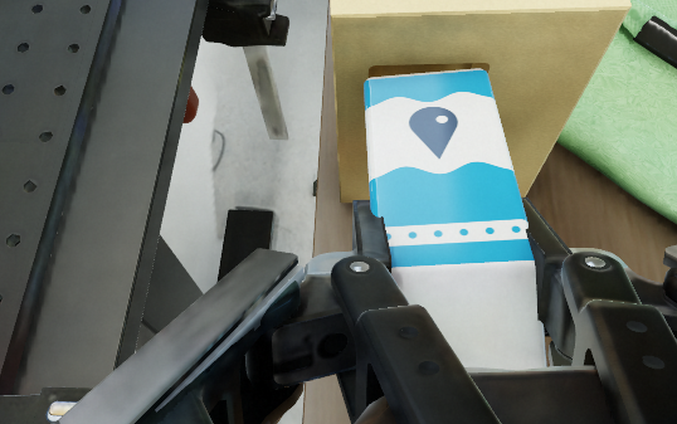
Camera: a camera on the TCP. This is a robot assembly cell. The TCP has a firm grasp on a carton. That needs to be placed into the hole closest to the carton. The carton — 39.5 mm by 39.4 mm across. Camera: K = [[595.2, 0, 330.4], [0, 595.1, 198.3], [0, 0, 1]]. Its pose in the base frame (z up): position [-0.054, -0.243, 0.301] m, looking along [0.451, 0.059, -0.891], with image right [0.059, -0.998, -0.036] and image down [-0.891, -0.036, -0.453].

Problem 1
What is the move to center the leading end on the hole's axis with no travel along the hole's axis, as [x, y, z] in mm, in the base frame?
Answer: [0.1, -1.0, -4.5]
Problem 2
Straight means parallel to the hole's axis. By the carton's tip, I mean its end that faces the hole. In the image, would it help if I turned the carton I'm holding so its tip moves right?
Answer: Yes
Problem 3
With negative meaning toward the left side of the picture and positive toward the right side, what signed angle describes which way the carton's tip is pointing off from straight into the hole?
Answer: -2°
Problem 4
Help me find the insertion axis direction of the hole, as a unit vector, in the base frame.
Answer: [1.00, 0.06, 0.00]
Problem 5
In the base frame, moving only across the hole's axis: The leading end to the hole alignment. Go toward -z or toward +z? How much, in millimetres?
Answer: -z, 4.5 mm
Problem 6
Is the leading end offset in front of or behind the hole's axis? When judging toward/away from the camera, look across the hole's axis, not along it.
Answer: in front
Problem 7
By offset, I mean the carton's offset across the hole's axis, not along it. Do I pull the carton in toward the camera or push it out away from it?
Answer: Push it out away from the camera, 4.6 mm.
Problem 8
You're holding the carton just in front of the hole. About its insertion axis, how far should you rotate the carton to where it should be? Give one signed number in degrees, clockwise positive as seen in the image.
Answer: +5°
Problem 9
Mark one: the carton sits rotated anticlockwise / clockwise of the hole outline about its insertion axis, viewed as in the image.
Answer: anticlockwise
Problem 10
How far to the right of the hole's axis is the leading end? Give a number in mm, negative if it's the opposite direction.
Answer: -0.3
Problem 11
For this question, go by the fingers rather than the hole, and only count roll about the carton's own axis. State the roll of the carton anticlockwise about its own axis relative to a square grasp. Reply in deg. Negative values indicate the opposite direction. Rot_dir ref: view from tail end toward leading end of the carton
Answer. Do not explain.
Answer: 6
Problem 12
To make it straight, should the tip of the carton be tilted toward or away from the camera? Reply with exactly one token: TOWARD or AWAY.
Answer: TOWARD
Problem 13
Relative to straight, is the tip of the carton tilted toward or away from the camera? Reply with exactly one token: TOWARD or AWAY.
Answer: AWAY
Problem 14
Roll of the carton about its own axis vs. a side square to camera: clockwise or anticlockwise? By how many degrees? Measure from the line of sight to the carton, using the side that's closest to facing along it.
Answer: clockwise, 6 deg
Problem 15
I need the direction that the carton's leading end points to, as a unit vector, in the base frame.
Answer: [0.97, 0.06, -0.26]
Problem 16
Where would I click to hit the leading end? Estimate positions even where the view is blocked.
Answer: [424, 116]
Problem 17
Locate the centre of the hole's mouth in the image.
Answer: [423, 100]
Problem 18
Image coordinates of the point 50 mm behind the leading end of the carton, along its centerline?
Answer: [440, 230]
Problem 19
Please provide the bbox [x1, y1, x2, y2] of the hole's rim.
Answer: [366, 62, 491, 133]
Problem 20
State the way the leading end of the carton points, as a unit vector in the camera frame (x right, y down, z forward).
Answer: [0.01, -0.75, 0.67]
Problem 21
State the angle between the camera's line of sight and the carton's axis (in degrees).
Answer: 41 deg
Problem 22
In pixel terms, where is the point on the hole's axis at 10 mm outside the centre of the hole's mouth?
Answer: [425, 124]
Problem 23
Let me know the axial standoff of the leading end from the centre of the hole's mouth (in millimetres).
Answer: 9.8 mm
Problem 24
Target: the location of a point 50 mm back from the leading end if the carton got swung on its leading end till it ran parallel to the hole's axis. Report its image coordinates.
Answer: [436, 252]
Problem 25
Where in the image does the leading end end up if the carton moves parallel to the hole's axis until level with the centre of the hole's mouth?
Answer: [422, 93]
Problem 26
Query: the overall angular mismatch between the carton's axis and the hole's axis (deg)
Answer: 15 deg
